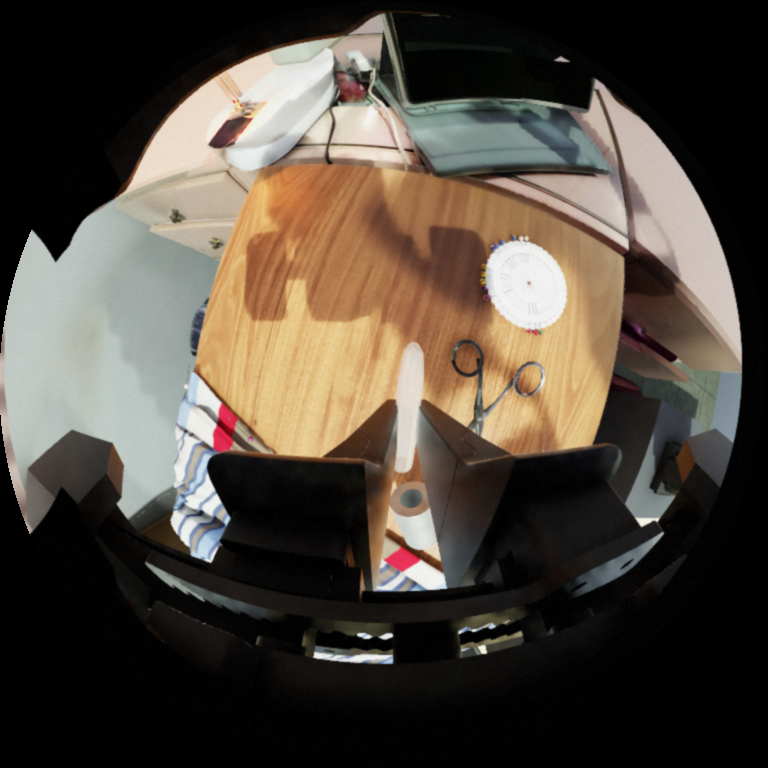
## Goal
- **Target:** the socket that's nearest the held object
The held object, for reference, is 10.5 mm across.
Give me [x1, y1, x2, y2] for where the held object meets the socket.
[310, 370, 470, 530]
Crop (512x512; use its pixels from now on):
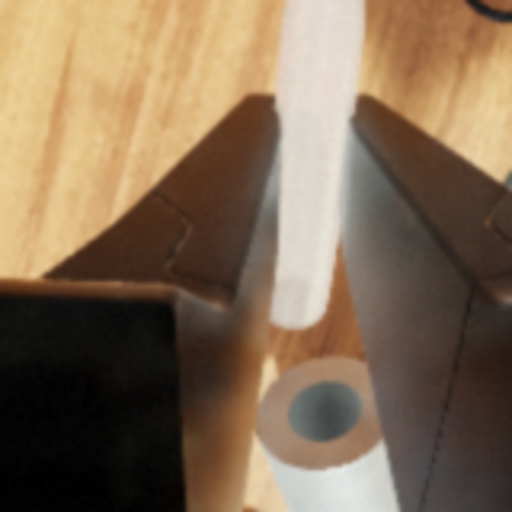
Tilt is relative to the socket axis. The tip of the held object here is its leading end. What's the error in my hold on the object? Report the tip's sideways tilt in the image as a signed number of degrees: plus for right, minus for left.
-13°
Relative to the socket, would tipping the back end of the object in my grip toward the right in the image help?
No
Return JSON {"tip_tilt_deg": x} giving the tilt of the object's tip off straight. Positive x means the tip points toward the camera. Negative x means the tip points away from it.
{"tip_tilt_deg": -12}
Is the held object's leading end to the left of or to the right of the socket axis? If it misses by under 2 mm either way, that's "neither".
neither
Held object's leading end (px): [293, 300]
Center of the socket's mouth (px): [324, 411]
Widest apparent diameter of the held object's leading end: 68 px
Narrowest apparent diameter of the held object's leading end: 56 px
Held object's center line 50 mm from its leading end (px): [320, 55]
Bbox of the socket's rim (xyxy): [287, 381, 362, 441]
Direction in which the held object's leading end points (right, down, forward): [-0.01, 0.77, 0.64]
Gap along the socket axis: 0.0309 m
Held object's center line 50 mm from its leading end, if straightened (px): [210, 24]
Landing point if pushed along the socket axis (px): [326, 410]
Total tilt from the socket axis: 18°
